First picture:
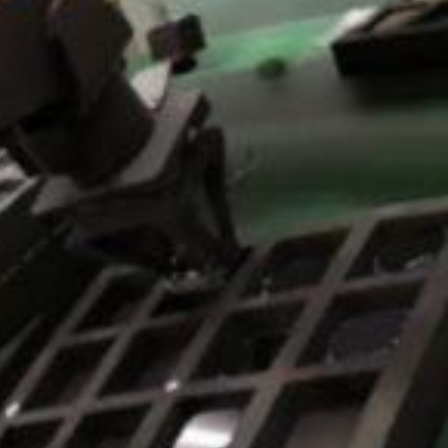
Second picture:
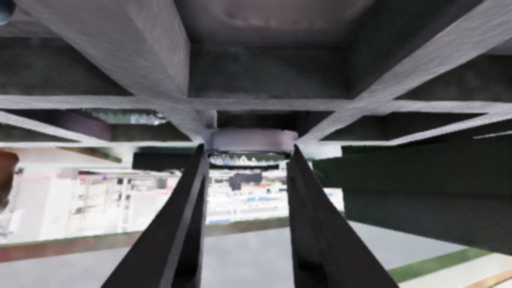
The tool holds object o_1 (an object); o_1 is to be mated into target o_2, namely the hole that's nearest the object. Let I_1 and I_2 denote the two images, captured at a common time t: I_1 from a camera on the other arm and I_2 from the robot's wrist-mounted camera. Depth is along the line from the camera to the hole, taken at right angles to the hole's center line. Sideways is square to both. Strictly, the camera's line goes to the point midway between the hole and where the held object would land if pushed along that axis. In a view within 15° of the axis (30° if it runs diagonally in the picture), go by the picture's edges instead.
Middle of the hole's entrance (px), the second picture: (260, 130)
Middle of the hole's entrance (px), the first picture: (201, 281)
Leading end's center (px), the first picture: (208, 274)

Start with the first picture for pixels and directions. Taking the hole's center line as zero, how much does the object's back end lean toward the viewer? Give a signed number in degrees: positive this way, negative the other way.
+3

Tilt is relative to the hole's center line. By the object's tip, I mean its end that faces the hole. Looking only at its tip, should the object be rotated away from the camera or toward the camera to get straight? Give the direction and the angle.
Toward the camera, 3°
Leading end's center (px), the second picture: (248, 135)
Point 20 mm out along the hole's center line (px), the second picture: (261, 165)
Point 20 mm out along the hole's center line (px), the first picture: (188, 254)
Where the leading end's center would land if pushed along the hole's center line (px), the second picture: (248, 130)
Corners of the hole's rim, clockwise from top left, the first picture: (187, 260), (258, 243), (217, 304), (145, 320)

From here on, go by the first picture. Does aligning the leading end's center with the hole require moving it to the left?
Yes

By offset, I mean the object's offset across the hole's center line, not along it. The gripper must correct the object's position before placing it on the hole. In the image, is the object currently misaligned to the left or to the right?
To the right
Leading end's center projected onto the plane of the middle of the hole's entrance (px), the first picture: (210, 278)
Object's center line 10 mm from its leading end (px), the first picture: (201, 261)
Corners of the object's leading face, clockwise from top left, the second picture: (210, 124), (290, 126), (274, 144), (215, 143)

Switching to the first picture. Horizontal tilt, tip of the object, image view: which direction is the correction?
Left

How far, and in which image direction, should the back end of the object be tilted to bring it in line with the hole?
3° to the right
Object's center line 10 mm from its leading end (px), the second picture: (248, 153)
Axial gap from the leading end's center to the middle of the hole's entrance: 3.1 mm
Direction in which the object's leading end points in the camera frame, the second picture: [-0.02, -0.96, 0.27]

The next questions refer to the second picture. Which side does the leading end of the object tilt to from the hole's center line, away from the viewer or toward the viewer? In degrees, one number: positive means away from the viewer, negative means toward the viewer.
+4
